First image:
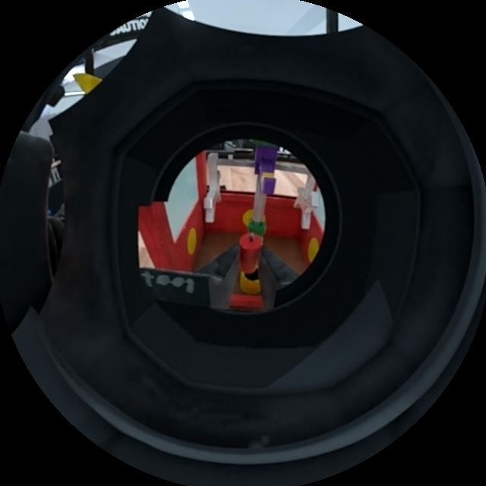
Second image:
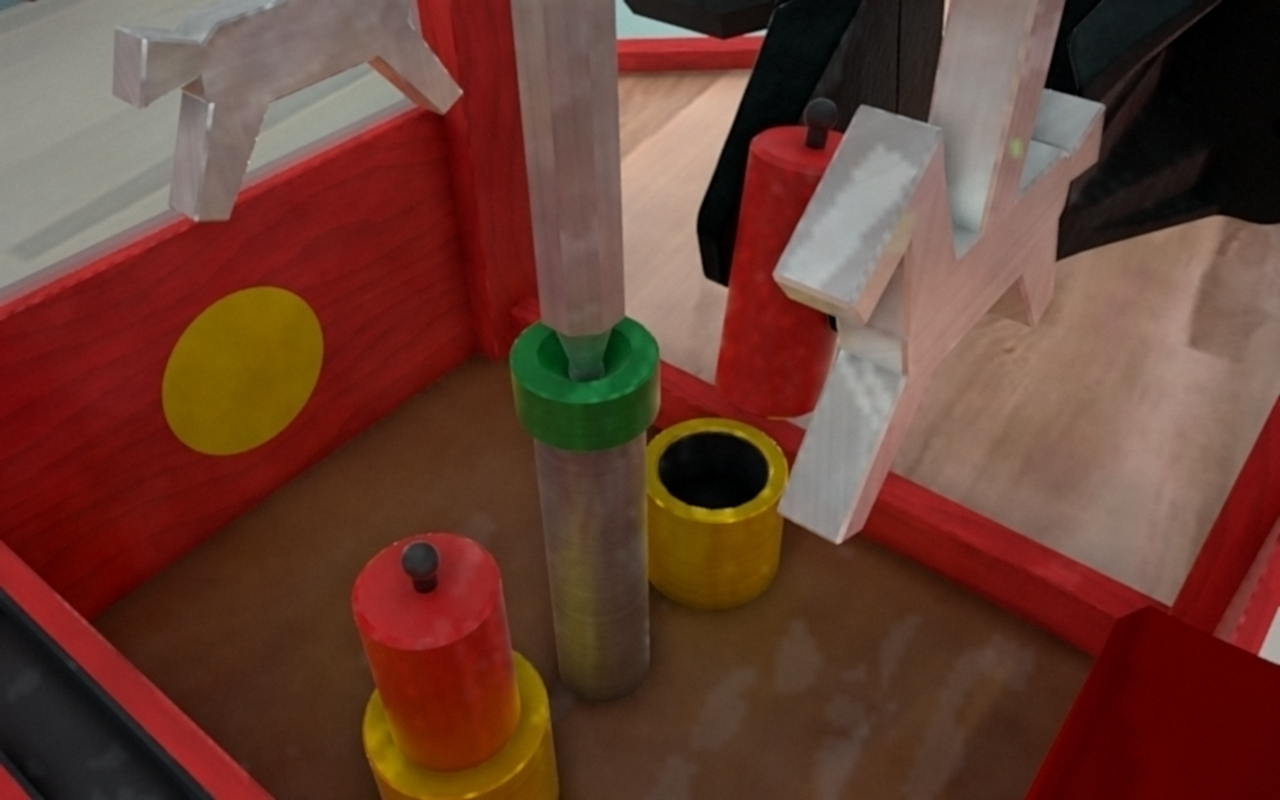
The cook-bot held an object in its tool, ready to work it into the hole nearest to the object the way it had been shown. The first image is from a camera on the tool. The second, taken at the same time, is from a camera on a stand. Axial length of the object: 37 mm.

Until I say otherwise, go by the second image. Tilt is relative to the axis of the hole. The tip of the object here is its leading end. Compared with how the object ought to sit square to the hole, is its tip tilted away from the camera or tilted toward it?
Toward it

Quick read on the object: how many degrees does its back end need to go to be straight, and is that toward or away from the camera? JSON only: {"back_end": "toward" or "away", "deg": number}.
{"back_end": "toward", "deg": 8.6}

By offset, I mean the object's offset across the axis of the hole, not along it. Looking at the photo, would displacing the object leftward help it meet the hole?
Yes

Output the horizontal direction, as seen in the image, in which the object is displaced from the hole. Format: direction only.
right

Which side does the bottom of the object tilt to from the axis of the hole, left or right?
Left
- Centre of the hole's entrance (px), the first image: (252, 273)
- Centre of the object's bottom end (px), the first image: (247, 266)
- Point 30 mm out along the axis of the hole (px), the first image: (256, 248)
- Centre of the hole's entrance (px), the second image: (713, 466)
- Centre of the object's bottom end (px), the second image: (768, 391)
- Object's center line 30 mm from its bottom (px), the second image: (811, 163)
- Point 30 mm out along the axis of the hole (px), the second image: (721, 283)
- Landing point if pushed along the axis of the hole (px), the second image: (762, 468)
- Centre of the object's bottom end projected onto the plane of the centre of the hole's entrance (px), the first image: (246, 276)

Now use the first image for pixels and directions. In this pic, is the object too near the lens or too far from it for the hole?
Too near
